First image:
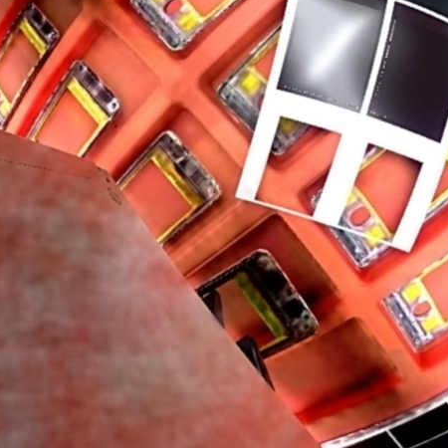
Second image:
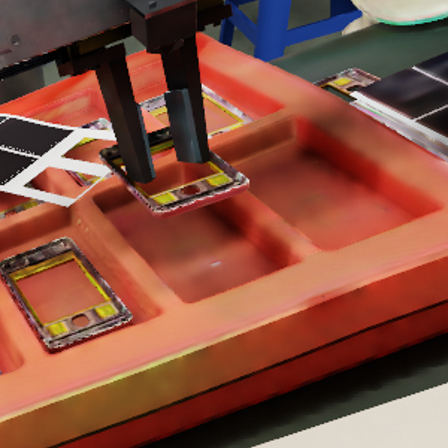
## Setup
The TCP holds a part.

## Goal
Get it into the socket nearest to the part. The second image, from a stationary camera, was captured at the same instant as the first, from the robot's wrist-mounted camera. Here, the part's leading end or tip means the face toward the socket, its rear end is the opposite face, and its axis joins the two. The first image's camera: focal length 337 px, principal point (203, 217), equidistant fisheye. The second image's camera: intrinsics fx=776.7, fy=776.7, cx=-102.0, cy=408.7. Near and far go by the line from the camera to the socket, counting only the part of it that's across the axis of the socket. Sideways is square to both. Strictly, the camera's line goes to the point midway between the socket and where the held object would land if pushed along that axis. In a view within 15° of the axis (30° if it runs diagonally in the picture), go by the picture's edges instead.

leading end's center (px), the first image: (212, 331)
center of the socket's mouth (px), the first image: (224, 313)
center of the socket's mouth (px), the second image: (185, 224)
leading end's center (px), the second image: (168, 173)
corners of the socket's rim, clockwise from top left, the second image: (87, 196), (182, 160), (305, 258), (188, 303)
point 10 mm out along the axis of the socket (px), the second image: (184, 209)
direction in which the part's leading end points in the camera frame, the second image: [0.30, 0.74, 0.60]
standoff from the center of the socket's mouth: 31.3 mm
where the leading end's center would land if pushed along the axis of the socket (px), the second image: (170, 221)
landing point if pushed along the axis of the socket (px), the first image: (228, 301)

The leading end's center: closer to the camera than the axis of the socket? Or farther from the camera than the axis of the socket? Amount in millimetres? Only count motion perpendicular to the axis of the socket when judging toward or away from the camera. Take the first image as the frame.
9.2 mm closer

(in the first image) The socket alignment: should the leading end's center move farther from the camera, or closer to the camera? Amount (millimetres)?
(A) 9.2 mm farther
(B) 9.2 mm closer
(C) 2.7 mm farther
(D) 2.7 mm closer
A

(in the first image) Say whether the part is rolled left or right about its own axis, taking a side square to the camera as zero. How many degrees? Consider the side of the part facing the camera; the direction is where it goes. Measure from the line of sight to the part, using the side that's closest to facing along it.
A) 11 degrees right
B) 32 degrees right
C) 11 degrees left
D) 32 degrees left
B

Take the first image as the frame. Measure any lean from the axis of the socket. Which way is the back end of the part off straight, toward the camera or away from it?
Toward the camera, by 5°.

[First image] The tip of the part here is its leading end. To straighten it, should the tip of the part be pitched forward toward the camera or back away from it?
The tip should be pitched forward toward the camera.

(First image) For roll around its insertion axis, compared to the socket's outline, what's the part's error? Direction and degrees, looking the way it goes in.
Clockwise 5°

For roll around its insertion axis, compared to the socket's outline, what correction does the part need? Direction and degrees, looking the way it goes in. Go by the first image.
Counterclockwise 5°
